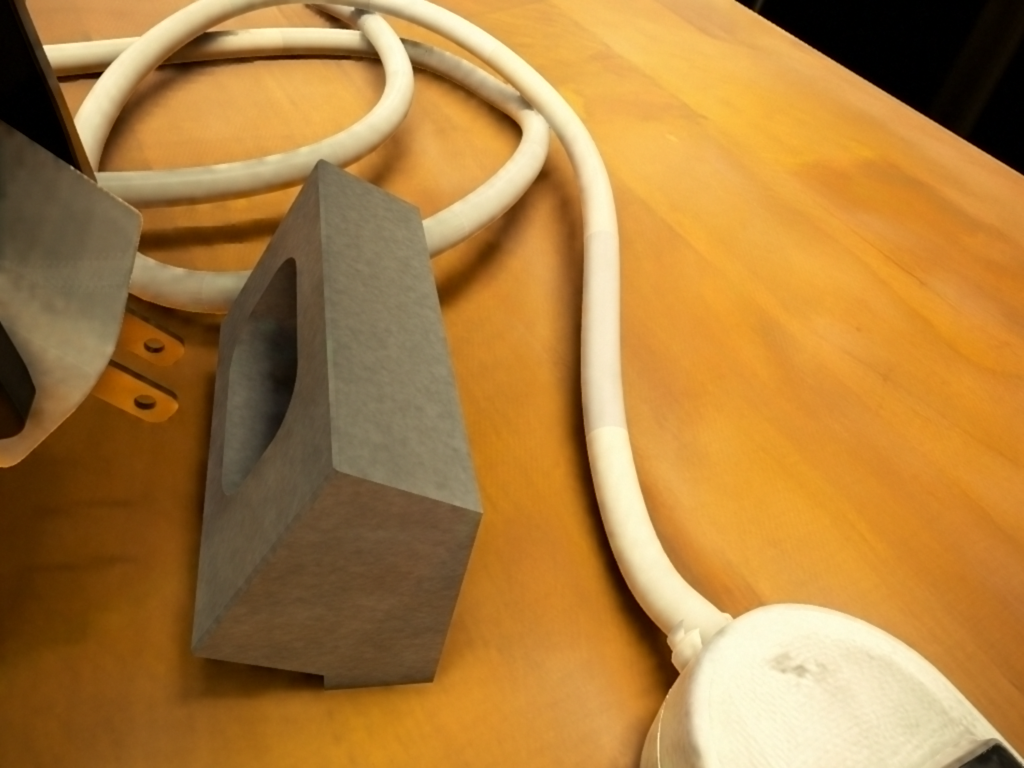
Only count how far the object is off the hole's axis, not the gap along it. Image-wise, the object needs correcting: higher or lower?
Higher

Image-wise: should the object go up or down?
Up

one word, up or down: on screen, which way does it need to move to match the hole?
up

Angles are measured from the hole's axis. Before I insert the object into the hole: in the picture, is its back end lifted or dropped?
Lifted

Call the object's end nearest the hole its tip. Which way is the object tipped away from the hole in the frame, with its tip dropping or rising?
dropping

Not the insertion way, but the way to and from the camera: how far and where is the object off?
4.8 mm too close to the camera

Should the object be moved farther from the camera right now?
Yes

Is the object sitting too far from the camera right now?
No

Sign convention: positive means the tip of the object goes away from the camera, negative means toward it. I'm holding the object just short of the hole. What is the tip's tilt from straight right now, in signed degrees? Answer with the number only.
10.1
